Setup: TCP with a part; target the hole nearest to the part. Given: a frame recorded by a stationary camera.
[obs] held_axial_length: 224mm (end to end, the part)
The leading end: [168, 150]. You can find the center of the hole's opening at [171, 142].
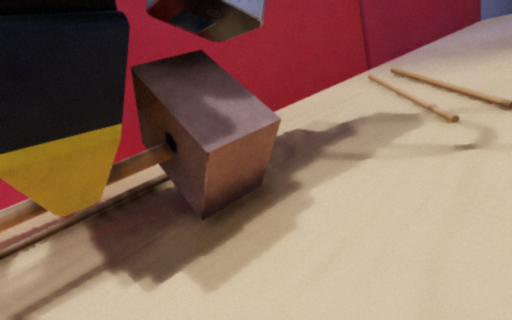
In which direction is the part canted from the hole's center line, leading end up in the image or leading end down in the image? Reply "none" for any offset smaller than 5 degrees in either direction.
none
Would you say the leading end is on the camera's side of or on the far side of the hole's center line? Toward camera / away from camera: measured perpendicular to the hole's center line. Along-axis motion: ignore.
far side
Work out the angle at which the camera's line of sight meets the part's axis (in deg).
71 degrees
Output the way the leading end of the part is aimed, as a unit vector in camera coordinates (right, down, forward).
[0.74, -0.40, 0.54]
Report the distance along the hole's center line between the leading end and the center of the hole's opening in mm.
1.7 mm
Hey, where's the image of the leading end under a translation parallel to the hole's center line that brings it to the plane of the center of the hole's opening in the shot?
[171, 148]
